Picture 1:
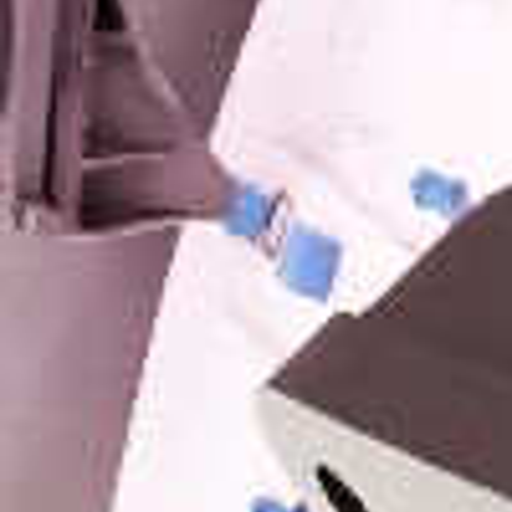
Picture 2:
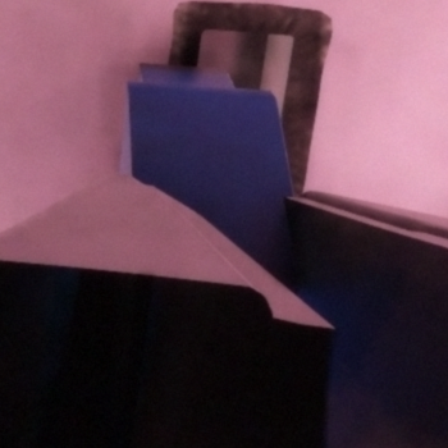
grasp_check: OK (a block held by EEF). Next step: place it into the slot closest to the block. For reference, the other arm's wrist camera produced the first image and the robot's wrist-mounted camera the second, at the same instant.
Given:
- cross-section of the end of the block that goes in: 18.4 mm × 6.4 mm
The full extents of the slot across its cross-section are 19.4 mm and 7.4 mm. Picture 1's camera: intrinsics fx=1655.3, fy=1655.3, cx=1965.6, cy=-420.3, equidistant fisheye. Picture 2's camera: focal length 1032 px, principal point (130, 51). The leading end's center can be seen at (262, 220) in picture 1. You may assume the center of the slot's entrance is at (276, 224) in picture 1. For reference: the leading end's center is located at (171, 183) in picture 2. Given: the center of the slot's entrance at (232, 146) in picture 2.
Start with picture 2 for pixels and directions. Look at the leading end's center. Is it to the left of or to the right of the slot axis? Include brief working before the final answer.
Leading end at (171, 183), slot at (232, 146)
Gap along the axis ≈ 3.3 mm
Pushed straight in, it lands at (168, 162)
Its miss has a component of 66.6 px left
Scale that way ≈ 12.69 px/mm
Offset = 66.6 / 12.69 = 5.2 mm
So: left

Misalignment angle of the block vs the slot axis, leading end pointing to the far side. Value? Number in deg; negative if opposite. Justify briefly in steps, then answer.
If it were straight, the block would be seen about 29° from end-on
It's seen about 22° from end-on
Its back end leans 29 - 22 = 7° to the near side, so its leading end points to the far side
So: +7

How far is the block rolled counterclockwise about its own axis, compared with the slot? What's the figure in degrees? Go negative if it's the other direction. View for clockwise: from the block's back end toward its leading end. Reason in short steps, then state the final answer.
Across its leading end, its midline runs from (128, 180) to (213, 185)
Matched to the slot, that would run from (129, 180) to (213, 186)
So it's rolled about 0°
So: 0

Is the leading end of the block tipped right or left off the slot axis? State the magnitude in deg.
2° left

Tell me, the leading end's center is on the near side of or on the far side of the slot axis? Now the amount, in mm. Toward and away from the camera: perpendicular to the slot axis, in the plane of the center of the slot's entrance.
0.2 mm to the far side
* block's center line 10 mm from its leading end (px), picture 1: (242, 208)
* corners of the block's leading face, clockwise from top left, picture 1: (268, 193), (276, 201), (256, 247), (248, 240)
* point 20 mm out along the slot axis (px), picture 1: (234, 207)
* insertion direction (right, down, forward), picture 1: [0.00, 0.53, 0.85]
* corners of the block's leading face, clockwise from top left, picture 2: (139, 62), (225, 68), (201, 296), (119, 291)
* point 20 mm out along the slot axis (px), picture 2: (275, 294)
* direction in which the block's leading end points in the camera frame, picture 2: [-0.05, -0.24, 0.97]
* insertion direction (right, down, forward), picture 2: [-0.04, -0.36, 0.93]
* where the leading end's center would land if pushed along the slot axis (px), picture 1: (269, 223)
